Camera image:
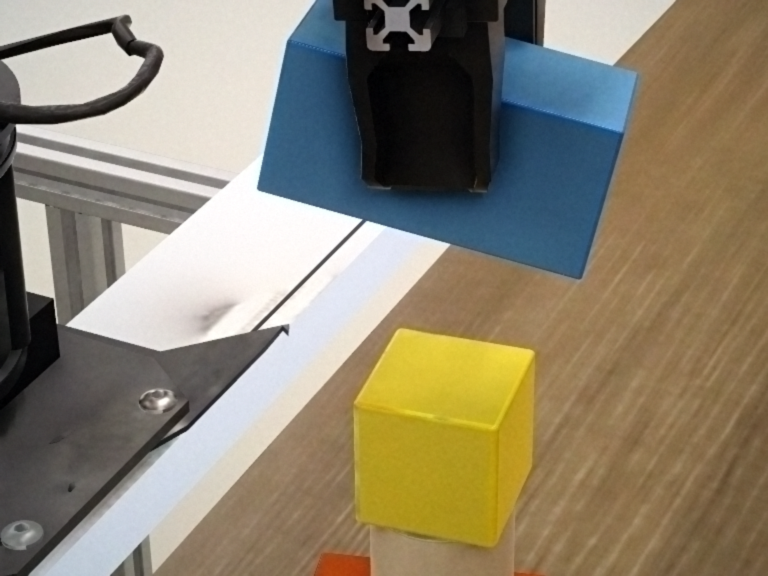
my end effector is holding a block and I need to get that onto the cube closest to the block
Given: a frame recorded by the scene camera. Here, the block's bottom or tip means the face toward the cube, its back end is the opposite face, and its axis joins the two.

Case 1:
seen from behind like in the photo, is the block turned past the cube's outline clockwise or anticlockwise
anticlockwise
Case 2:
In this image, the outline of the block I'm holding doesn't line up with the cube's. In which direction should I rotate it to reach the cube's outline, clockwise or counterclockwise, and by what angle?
Clockwise, 6°.
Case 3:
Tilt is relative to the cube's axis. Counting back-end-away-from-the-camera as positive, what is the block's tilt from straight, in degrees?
3 degrees
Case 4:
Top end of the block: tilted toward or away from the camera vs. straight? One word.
away
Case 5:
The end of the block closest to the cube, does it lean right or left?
It leans left.
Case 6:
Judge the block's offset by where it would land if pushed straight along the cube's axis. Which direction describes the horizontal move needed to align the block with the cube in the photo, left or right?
Right
